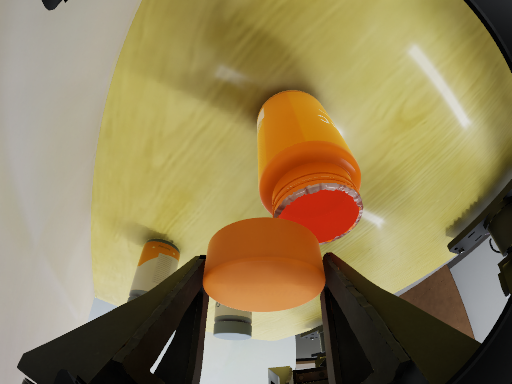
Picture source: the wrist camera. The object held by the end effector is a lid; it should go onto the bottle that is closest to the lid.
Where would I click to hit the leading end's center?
[263, 255]
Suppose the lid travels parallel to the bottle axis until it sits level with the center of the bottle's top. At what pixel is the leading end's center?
[263, 242]
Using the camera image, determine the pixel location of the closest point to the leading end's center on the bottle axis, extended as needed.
[323, 233]
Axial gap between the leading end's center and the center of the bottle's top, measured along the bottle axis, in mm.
7.3 mm
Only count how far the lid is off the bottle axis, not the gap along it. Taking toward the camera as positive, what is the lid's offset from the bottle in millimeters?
-10.5 mm
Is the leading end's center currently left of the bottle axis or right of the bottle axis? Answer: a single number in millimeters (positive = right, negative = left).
-26.5
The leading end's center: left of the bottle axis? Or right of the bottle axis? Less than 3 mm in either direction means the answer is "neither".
Left
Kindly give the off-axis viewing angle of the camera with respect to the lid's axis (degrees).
56
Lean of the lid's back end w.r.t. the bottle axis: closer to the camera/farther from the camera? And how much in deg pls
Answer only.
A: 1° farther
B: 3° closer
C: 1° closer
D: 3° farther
B
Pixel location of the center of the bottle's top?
[320, 219]
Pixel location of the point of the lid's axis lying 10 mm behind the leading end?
[264, 274]
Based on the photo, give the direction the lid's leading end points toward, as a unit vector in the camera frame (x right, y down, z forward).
[0.01, -0.64, 0.77]
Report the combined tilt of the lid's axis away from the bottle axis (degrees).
3
